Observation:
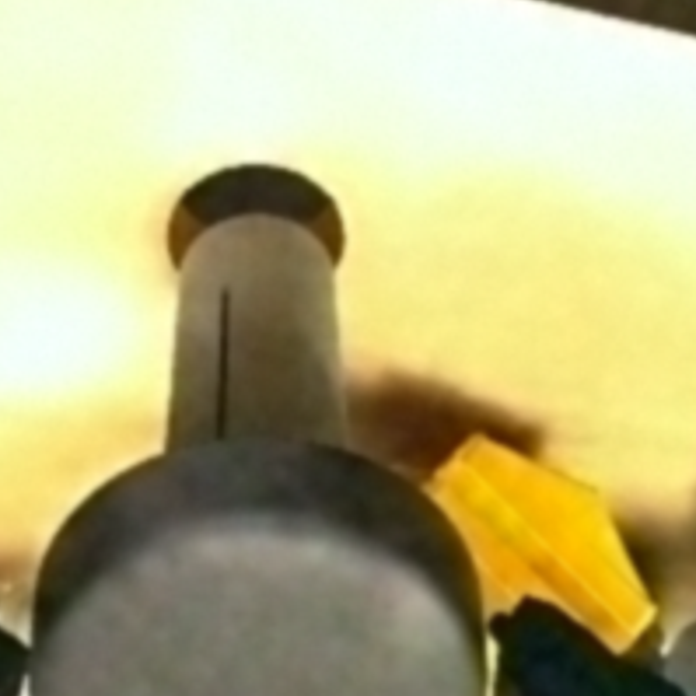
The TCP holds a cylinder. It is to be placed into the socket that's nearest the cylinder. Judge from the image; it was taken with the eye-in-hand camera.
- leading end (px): (256, 278)
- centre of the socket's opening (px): (255, 239)
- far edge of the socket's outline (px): (256, 311)
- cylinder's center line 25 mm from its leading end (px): (257, 446)
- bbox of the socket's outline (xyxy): [166, 164, 344, 310]
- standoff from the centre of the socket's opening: 0.0034 m
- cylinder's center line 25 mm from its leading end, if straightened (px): (257, 458)
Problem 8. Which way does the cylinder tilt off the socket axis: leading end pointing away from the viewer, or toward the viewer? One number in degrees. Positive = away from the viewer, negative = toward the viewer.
2.9
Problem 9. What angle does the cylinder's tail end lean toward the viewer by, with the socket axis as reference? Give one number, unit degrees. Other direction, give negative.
2.9
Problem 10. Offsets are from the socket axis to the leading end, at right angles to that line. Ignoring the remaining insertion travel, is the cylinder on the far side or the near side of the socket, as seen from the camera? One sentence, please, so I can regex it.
It is on the far side.
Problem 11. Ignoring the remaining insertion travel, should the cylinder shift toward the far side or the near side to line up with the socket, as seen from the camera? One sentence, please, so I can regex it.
It should shift toward the near side.
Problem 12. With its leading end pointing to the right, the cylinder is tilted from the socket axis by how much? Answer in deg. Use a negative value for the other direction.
0.0
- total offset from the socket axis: 0.0019 m
